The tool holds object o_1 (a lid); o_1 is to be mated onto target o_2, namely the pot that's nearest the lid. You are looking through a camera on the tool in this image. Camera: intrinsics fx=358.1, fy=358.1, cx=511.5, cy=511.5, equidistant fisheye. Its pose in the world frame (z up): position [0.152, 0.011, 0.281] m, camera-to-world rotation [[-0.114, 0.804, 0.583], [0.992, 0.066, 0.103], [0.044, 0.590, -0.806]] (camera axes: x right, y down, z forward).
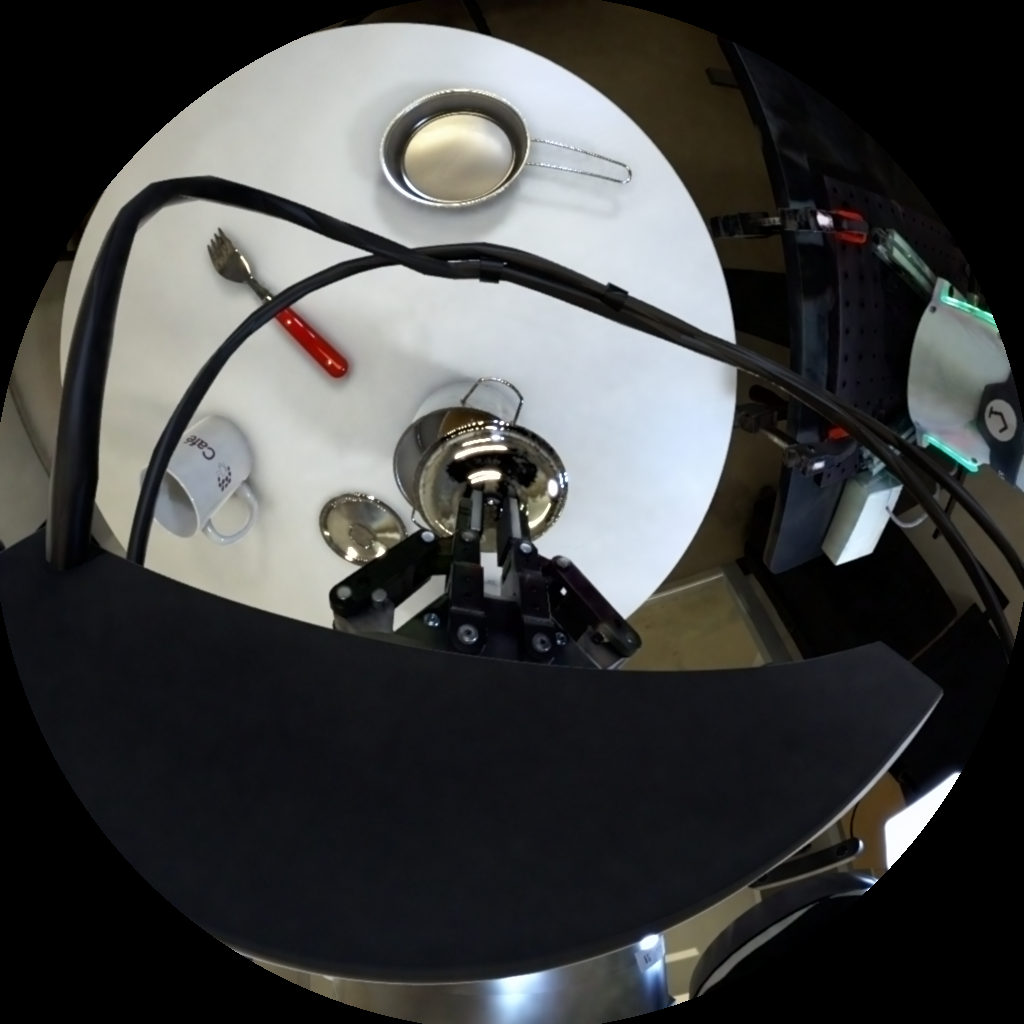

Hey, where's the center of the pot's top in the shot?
(460, 472)
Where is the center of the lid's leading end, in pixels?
(490, 494)
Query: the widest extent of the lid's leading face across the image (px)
155 px
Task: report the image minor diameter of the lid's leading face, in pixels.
131 px
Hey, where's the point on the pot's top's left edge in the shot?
(392, 467)
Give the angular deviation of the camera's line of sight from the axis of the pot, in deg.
30 degrees
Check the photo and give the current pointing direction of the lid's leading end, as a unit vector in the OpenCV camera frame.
[-0.05, -0.58, 0.81]
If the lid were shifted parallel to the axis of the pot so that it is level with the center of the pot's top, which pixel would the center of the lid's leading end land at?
(490, 470)
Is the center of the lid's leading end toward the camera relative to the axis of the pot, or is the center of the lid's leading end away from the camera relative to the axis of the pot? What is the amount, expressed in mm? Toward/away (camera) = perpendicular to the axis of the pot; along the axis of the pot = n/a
Toward, 3 mm
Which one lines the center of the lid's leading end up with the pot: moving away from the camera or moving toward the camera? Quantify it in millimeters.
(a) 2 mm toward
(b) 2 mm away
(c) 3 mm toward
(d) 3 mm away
d
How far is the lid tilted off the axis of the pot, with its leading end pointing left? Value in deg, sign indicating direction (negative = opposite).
0
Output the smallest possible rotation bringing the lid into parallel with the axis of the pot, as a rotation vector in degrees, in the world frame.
[0, 1, 0]
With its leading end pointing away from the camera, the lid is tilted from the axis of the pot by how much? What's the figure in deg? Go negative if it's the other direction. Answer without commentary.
1
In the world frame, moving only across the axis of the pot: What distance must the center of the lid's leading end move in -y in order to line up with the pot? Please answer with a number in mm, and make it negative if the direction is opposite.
20
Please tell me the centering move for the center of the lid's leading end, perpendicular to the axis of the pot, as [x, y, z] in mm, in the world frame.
[3.0, -20.3, 0.0]
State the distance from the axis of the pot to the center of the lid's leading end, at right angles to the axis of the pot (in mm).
21 mm
